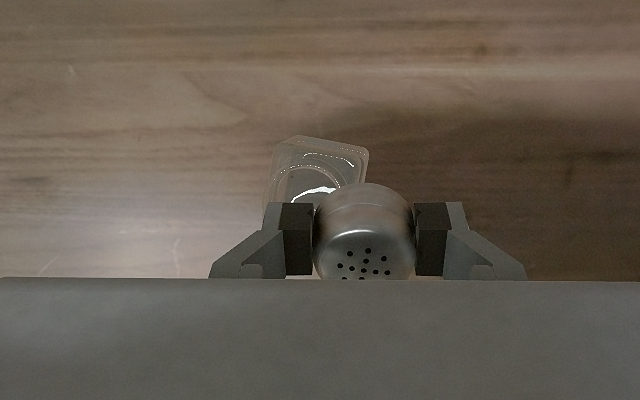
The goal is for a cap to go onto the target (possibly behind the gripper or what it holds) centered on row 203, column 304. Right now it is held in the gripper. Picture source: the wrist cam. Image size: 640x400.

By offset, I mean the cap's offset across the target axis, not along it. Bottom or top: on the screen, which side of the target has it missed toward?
bottom

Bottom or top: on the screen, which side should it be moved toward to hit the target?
top

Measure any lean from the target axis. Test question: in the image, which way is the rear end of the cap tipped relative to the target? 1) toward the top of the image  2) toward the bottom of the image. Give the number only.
2

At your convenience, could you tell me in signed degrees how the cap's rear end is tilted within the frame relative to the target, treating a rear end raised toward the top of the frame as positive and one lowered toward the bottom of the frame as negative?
-27°

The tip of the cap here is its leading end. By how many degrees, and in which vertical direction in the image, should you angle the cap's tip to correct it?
27° down

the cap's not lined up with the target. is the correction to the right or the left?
to the left

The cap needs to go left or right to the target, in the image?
Left
